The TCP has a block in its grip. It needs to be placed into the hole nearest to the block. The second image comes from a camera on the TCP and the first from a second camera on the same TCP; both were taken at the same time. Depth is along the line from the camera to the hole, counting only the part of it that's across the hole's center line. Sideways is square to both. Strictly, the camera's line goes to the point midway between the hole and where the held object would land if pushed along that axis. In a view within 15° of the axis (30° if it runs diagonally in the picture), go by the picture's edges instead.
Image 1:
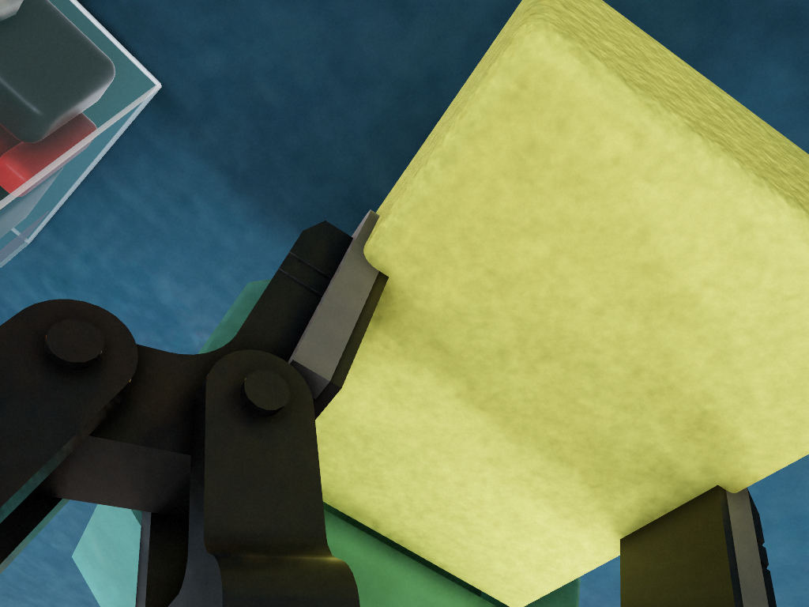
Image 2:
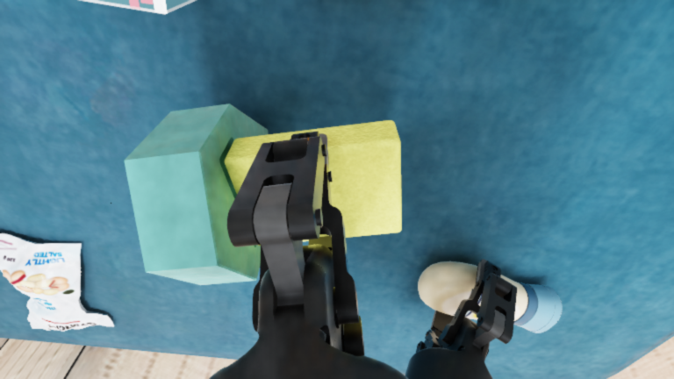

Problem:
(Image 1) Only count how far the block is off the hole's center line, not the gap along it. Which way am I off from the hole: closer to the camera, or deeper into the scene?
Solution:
Closer to the camera.
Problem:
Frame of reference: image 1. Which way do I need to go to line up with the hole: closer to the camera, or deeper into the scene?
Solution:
Deeper into the scene.
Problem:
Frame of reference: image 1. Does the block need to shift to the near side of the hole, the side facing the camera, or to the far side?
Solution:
far
